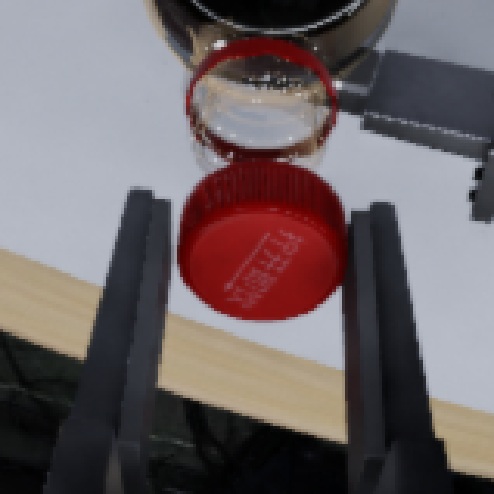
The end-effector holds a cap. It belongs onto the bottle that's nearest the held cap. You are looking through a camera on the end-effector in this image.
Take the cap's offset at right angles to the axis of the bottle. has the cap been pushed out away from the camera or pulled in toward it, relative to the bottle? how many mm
pushed out away from the camera, 5.7 mm
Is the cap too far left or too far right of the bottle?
right
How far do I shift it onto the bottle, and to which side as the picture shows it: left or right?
1.7 mm to the left
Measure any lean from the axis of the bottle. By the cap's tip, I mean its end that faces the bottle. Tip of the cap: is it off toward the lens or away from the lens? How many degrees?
Away from the lens, 6°
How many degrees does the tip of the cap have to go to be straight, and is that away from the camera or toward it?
6°, toward the camera
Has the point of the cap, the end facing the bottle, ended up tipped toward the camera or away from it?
Away from it
